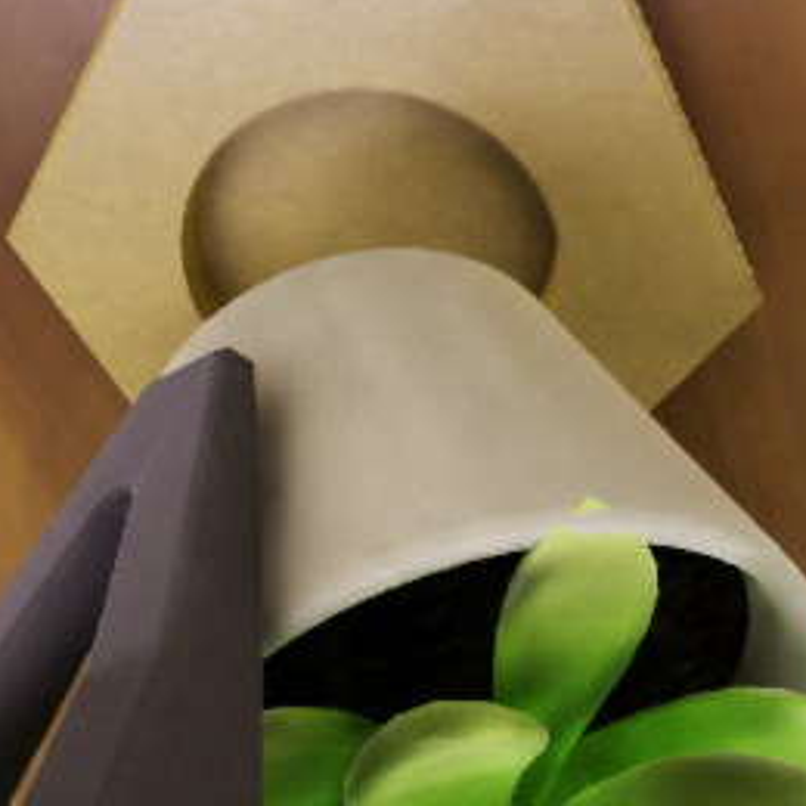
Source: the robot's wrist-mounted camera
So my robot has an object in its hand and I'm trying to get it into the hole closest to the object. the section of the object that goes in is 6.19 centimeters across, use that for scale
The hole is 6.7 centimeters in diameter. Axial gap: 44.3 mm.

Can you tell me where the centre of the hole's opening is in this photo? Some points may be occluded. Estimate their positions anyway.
[365, 269]
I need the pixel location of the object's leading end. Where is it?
[360, 428]
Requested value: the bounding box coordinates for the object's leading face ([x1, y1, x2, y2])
[141, 243, 562, 578]
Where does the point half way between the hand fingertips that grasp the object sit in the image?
[441, 503]
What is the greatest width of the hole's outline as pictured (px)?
383 px
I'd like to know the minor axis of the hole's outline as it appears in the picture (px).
327 px
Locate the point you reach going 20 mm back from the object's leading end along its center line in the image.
[399, 539]
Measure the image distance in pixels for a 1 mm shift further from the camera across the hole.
4.9
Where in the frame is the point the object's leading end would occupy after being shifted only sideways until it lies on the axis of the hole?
[324, 430]
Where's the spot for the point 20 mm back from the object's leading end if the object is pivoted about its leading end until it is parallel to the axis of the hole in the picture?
[337, 536]
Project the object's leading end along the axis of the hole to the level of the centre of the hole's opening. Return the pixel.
[393, 267]
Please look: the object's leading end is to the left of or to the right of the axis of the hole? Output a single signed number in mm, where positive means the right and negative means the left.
4.7
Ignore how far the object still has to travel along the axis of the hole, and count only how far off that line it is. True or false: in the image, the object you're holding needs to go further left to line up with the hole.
True
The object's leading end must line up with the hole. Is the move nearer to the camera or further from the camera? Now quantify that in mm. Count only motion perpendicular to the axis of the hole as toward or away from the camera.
Further, 1.7 mm
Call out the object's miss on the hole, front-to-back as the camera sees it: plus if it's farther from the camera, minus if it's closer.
-1.7 mm
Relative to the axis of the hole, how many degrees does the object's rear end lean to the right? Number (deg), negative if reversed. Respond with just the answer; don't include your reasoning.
21
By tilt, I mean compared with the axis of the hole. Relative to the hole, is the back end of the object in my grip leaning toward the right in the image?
Yes
